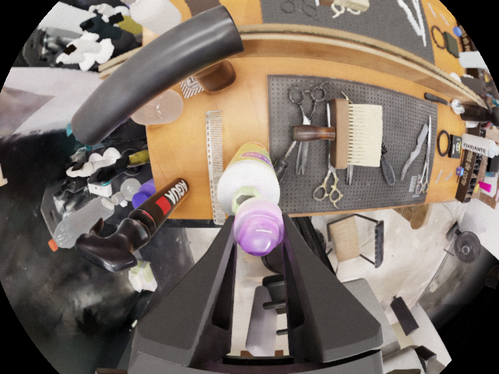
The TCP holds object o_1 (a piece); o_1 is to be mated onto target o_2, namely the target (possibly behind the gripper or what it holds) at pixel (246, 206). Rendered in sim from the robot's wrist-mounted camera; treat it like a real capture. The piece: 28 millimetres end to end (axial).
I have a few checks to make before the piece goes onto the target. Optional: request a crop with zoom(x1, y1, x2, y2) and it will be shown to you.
zoom(200, 150, 300, 250)
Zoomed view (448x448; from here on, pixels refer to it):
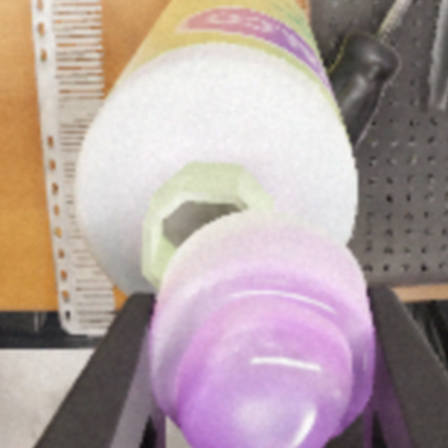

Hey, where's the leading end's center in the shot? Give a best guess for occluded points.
(263,300)

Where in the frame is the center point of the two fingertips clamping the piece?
(261,318)

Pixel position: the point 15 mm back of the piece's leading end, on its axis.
(261,361)

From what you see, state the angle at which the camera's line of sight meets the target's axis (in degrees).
26

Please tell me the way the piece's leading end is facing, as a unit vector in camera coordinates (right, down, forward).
[0.06, -0.33, 0.94]

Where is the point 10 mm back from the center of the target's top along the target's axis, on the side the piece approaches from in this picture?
(203,284)

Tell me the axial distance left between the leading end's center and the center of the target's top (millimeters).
20.3

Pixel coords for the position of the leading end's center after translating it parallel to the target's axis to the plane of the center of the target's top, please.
(262,237)

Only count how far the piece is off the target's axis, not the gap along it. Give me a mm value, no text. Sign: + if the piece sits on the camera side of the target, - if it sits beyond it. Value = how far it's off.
3.6

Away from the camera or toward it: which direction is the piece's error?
Toward the camera.

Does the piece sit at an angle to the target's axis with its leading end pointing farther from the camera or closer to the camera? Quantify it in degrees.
0°

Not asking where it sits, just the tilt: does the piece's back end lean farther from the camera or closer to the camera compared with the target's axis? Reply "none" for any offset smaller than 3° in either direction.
none
